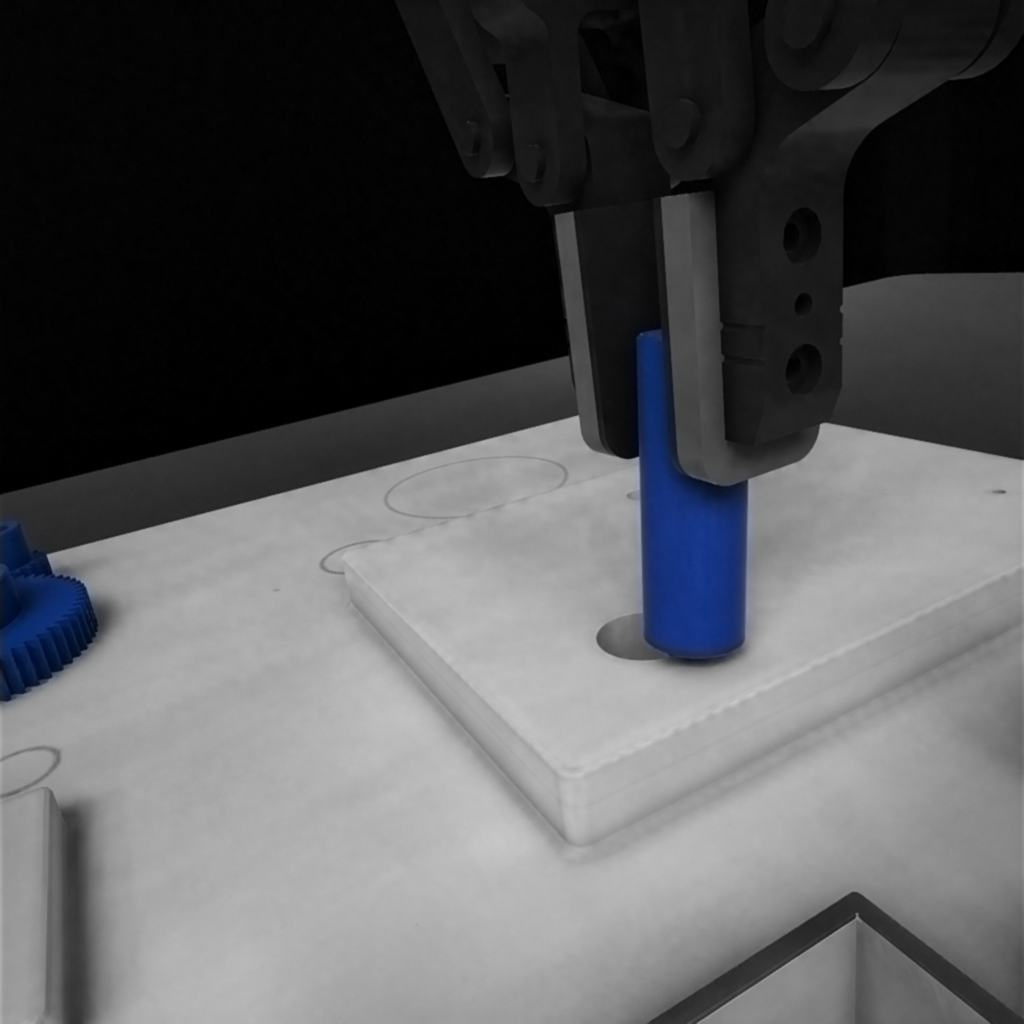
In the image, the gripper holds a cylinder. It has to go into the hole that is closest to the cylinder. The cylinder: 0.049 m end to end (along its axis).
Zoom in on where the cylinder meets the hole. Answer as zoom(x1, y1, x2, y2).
zoom(530, 440, 840, 750)
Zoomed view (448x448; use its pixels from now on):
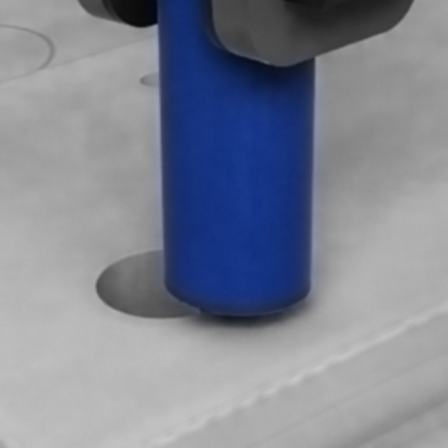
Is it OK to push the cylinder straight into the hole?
No. Swing the cylinder's upper end 3.1° left and 3.2° toward the camera, pivoting on its bottom. Shift the cylinder 8.0 mm left and 6.8 mm away from the camera. Then slide it straight in.
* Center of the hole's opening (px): [166, 280]
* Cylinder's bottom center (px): [236, 284]
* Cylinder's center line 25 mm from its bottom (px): [236, 71]
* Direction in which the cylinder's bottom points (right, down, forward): [0.07, 0.95, 0.29]
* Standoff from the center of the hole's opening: 2.9 mm
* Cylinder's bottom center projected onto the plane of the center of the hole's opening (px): [238, 306]
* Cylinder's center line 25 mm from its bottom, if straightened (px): [223, 76]
